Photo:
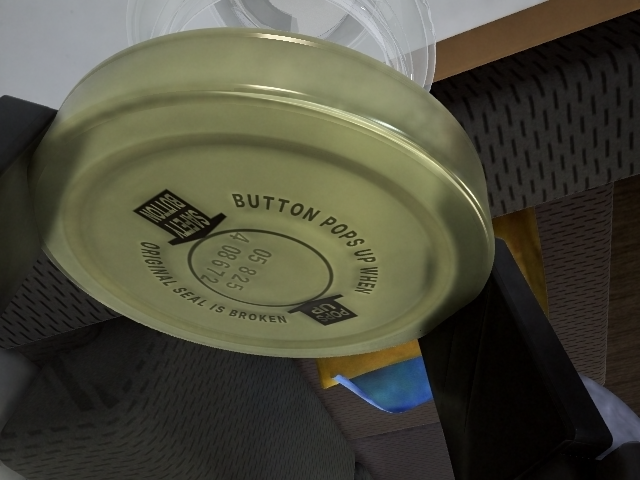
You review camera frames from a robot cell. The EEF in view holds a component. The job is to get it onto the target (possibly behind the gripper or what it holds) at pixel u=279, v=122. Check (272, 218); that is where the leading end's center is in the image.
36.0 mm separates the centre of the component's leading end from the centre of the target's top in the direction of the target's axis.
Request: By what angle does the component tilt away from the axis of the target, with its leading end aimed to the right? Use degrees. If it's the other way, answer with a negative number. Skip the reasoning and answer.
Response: +3

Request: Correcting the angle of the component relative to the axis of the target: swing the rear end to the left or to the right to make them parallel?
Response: right

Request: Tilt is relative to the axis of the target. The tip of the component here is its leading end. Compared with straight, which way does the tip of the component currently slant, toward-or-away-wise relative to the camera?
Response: Toward the camera

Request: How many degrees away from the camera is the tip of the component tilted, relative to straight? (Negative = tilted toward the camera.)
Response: -16°

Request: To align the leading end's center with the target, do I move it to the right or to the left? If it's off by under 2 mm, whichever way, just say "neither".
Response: neither
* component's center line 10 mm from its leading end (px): (263, 271)
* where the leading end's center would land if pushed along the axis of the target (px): (281, 121)
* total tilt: 16 degrees
